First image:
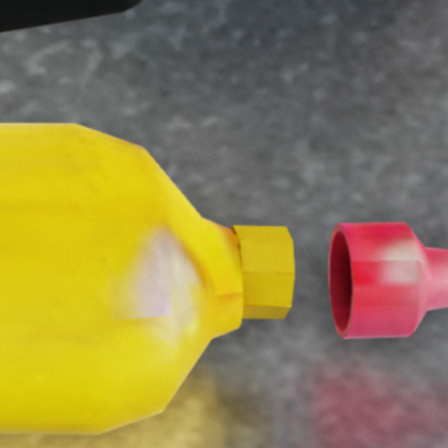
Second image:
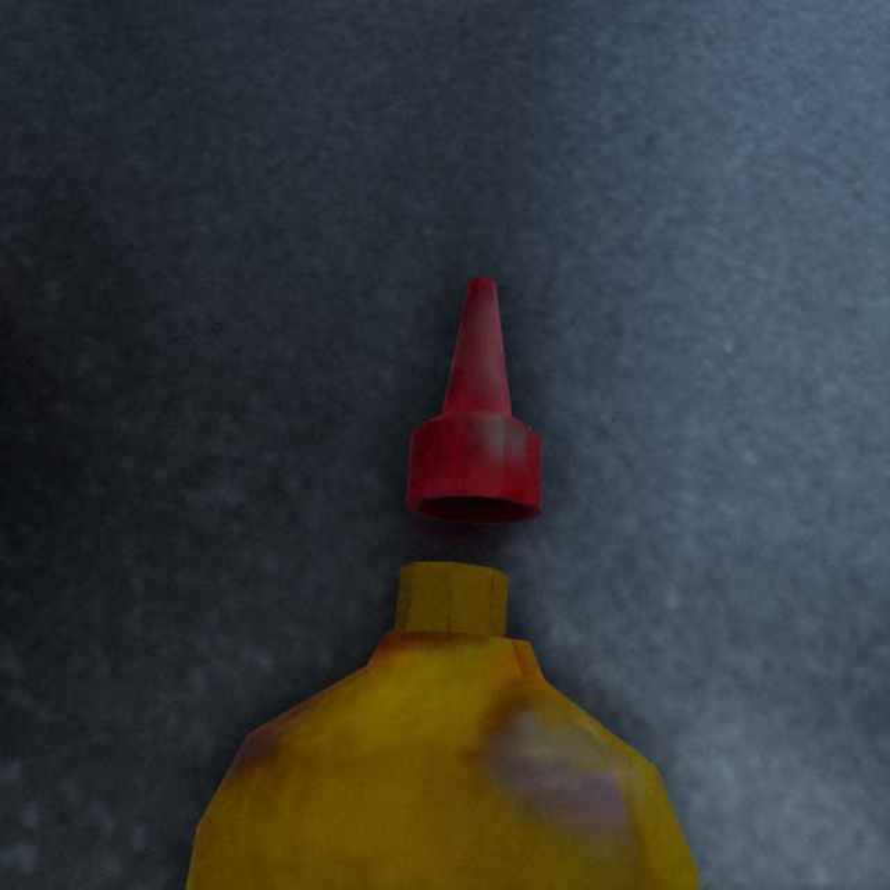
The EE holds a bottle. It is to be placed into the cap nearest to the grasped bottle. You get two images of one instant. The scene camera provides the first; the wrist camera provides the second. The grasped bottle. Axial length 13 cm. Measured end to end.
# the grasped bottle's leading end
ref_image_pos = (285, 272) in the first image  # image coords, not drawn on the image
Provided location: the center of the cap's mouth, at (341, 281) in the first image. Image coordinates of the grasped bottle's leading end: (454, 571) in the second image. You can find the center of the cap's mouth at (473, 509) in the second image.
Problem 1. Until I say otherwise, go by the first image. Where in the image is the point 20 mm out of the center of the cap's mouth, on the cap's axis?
(223, 284)
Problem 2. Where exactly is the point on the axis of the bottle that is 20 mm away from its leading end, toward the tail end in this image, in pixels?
(167, 270)
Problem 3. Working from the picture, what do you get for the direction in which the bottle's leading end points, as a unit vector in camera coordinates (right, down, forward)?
[0.98, 0.02, 0.22]
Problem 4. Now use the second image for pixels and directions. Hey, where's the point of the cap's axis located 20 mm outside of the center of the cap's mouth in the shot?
(465, 651)
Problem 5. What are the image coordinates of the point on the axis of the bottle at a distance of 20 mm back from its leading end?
(442, 723)
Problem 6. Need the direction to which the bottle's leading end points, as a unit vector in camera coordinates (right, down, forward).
[0.08, -0.93, 0.35]
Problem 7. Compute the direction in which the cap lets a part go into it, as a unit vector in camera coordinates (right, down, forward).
[0.07, -0.95, 0.31]
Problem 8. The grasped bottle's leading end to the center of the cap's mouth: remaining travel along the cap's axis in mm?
9 mm
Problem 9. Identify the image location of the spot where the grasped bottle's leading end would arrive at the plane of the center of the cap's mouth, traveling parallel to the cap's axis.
(458, 508)
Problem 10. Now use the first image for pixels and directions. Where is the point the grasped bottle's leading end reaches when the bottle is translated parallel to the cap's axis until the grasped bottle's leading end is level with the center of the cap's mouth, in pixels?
(339, 271)
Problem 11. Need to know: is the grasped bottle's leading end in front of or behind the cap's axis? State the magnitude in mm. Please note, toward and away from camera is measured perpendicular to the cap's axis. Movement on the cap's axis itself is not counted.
2 mm behind
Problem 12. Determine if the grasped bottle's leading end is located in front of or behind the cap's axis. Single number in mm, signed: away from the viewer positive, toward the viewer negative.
2
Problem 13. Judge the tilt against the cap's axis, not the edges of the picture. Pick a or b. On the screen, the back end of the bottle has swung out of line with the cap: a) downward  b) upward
b
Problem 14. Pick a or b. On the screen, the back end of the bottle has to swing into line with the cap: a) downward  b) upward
a
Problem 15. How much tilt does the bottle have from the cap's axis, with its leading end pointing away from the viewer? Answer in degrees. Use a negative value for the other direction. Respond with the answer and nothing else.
2
